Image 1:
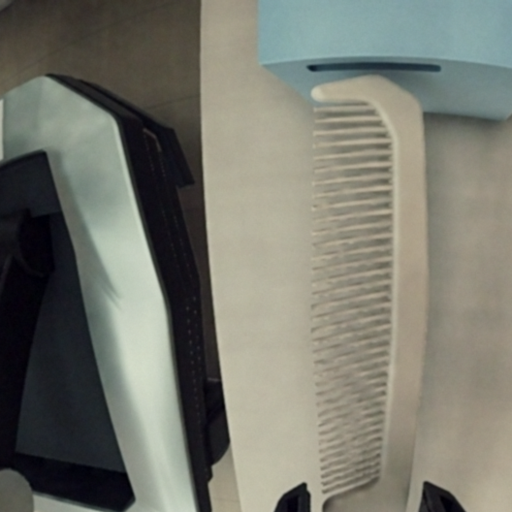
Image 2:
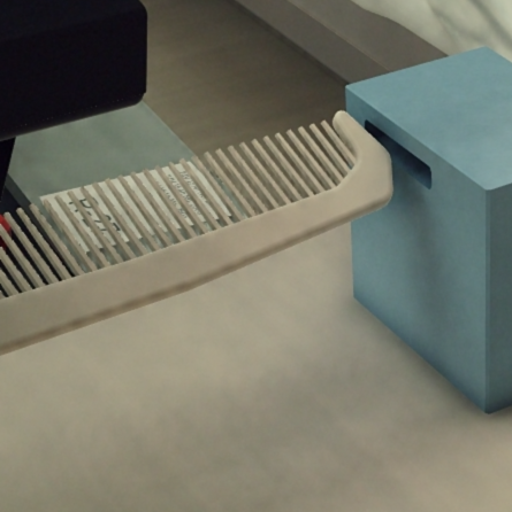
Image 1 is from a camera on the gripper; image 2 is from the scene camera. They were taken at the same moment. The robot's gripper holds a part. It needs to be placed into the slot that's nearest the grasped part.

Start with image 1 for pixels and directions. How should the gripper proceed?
Roll the part 31.8° counterclockwise, as seen from its back end. Then guide it straight in.
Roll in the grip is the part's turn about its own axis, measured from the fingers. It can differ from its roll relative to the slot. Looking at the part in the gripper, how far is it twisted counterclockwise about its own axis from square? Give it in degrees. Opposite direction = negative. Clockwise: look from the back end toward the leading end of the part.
-19.8
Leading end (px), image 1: (372, 75)
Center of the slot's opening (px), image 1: (373, 66)
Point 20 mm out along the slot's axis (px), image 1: (372, 154)
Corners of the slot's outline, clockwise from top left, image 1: (304, 65), (441, 65), (440, 72), (310, 72)
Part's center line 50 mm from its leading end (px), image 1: (368, 302)
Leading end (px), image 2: (387, 154)
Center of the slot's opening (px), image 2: (397, 153)
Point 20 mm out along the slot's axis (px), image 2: (310, 180)
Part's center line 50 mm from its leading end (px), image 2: (160, 224)
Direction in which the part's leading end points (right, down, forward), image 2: [0.84, -0.29, 0.45]
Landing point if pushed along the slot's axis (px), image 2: (397, 151)
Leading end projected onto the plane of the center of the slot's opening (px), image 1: (372, 65)
